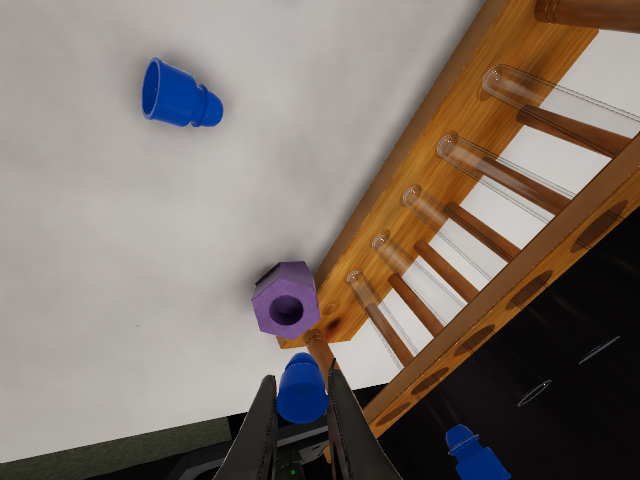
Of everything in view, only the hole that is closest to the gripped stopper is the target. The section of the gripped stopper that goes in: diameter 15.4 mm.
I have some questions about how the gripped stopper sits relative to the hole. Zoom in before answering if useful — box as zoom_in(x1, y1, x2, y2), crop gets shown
zoom_in(190, 240, 410, 460)
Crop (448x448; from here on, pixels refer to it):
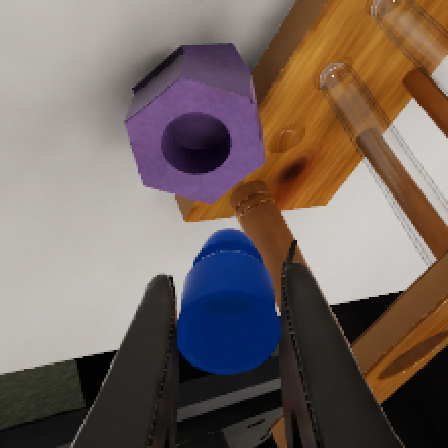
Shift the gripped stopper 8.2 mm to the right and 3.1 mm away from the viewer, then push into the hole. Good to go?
Not yet. That move goes the wrong way. Move the gripped stopper 8.2 mm to the left and 3.1 mm away from the viewer. Then guide it straight in.
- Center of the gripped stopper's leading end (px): (228,244)
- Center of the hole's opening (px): (196,143)
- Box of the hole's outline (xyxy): [160, 112, 231, 174]
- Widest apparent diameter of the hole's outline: 70 px
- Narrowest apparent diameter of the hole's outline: 62 px
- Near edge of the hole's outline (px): (197,112)
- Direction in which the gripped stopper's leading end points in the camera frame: [-0.06, -0.29, 0.96]
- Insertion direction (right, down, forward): [-0.05, -0.30, 0.95]
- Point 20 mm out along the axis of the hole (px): (191,192)
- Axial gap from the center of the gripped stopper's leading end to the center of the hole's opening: 40.1 mm
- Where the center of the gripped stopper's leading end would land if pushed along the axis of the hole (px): (229,134)
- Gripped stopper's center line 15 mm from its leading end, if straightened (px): (227,308)
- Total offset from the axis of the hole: 8.8 mm
